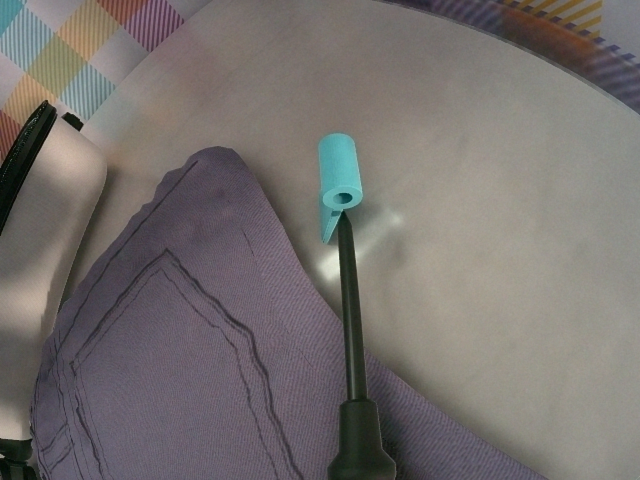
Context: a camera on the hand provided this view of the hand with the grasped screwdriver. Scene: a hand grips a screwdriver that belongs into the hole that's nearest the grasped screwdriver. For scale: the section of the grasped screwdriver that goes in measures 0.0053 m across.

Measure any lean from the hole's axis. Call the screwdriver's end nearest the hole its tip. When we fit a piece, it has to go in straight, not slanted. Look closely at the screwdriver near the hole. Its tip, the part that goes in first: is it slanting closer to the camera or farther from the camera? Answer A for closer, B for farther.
B
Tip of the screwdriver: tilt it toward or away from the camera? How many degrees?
Toward, 12.4°
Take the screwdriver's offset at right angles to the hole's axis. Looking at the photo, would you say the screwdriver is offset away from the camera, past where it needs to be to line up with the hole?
Yes
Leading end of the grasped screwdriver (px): [343, 212]
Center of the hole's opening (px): [342, 198]
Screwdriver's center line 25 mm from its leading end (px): [348, 270]
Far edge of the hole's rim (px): [343, 204]
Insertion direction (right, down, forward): [-0.05, -0.89, 0.45]
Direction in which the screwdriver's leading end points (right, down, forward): [-0.02, -0.78, 0.63]
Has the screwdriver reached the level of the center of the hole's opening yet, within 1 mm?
Yes
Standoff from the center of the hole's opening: 0.3 mm
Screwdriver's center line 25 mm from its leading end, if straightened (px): [349, 277]
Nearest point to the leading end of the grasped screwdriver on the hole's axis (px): [342, 199]
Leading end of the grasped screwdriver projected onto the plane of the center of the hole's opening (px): [343, 211]
